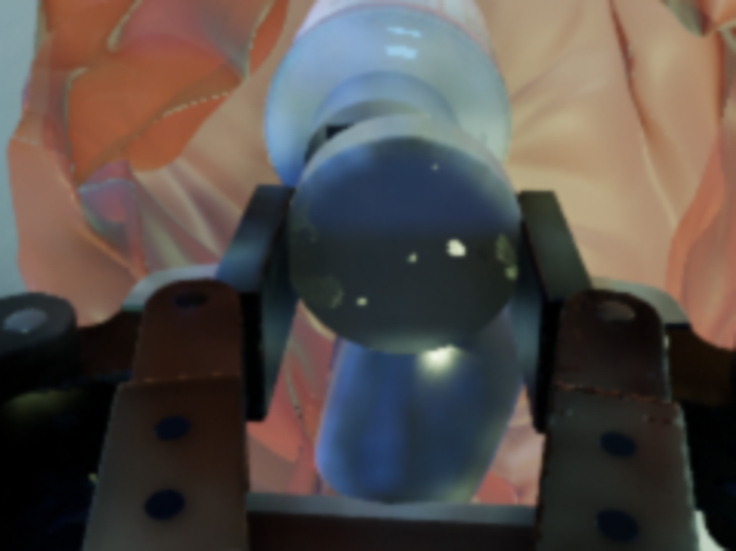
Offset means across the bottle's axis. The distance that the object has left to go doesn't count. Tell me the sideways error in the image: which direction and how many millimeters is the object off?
Right, 5 mm
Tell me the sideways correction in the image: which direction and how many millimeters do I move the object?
Left, 5 mm
